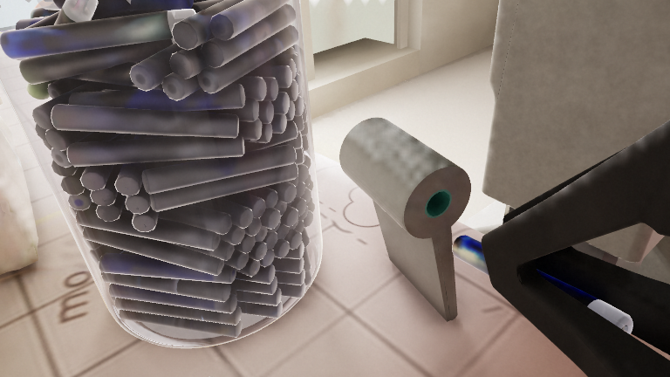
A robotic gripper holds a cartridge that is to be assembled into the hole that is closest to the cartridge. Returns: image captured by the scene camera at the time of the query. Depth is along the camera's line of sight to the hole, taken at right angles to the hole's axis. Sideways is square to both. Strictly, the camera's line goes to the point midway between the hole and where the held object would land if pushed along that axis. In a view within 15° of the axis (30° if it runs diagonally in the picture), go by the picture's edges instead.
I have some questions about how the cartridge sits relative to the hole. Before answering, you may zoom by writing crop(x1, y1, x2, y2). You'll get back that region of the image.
crop(380, 160, 490, 270)
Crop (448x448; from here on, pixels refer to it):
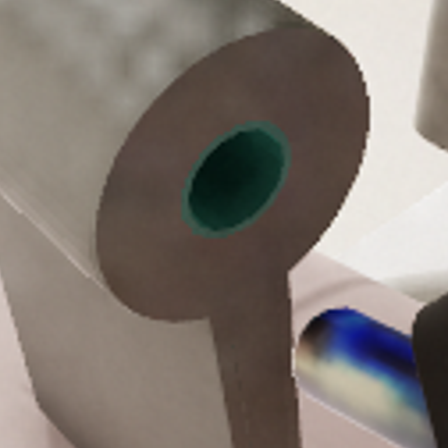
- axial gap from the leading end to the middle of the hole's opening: 12 mm
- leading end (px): (326, 350)
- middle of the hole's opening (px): (236, 180)
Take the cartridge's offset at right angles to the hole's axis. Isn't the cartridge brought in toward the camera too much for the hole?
No
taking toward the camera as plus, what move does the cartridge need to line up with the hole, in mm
+6 mm
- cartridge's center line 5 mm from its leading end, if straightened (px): (371, 388)
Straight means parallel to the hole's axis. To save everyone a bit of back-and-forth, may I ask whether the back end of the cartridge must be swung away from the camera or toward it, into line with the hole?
Away
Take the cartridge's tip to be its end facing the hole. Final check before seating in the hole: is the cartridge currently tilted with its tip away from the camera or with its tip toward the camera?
It is tilted with its tip 10° away from the camera.
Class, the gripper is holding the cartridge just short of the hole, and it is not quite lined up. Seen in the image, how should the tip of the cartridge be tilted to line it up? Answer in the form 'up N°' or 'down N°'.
up 10°
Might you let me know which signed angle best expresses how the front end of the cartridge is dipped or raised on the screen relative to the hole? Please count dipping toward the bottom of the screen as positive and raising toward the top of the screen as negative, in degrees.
+10°
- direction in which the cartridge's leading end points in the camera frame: [-0.43, -0.24, 0.87]
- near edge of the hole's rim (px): (207, 155)
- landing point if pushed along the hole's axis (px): (229, 268)
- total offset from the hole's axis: 9 mm
